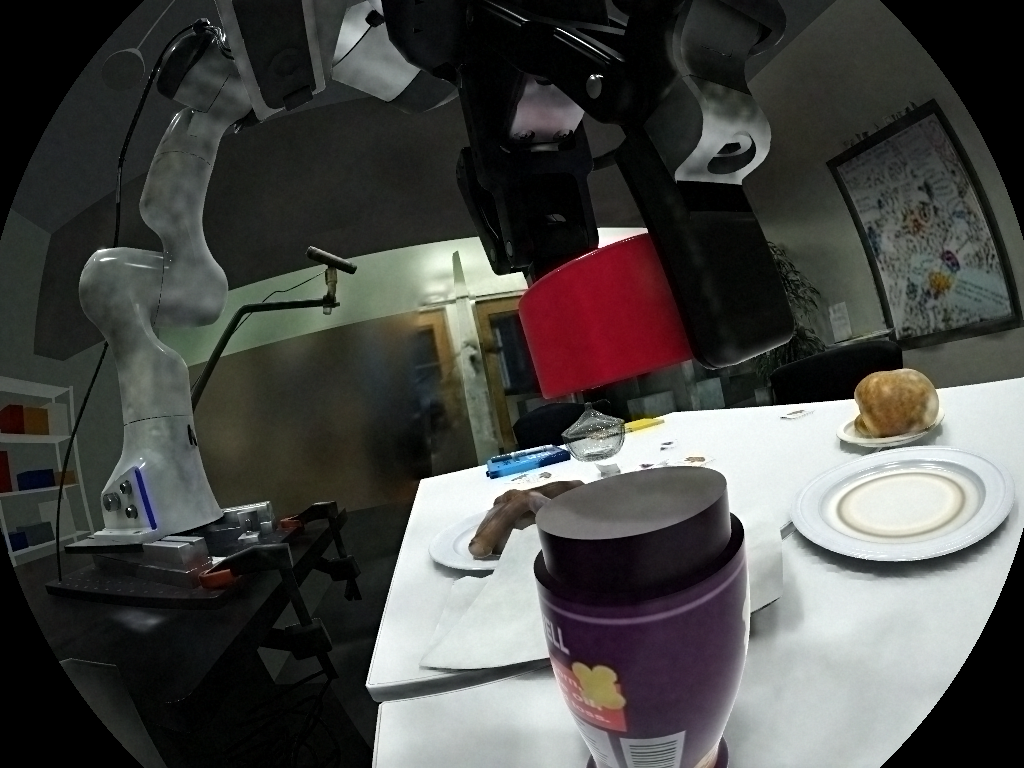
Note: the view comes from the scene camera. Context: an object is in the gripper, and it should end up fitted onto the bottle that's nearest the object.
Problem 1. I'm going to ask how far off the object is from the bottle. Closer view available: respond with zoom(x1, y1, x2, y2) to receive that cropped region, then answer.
zoom(390, 120, 940, 670)
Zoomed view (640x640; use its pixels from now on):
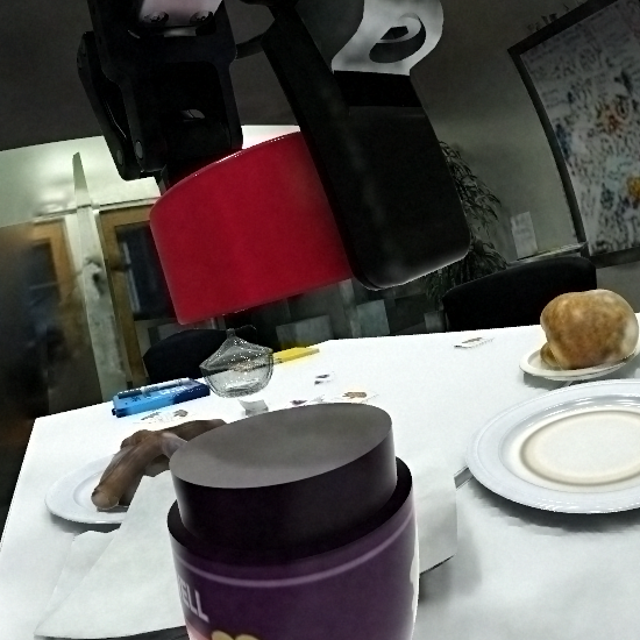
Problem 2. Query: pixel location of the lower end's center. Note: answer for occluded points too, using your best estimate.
x=310, y=286
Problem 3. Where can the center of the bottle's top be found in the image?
x=279, y=437
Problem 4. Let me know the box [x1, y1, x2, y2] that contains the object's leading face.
[179, 247, 440, 325]
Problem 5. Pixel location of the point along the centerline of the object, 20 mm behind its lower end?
x=276, y=182
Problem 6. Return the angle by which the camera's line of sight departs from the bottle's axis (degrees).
72 deg
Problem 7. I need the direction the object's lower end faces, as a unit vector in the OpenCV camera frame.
[0.27, 0.96, -0.04]
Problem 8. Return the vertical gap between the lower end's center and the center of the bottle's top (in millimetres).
26 mm
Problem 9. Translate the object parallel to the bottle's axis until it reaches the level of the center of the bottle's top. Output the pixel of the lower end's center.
x=336, y=423
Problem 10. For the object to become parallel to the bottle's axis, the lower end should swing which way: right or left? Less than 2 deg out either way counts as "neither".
Left
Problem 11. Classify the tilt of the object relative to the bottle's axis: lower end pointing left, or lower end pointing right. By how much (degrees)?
Right, 3 deg
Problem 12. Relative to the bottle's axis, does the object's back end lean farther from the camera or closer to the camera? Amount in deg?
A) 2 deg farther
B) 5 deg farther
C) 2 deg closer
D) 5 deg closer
C
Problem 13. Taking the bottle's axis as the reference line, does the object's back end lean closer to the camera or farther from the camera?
Closer
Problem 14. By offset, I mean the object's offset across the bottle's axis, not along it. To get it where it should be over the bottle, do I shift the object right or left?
left
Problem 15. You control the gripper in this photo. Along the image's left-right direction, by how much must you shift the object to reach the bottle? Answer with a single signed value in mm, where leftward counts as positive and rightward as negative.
+11 mm
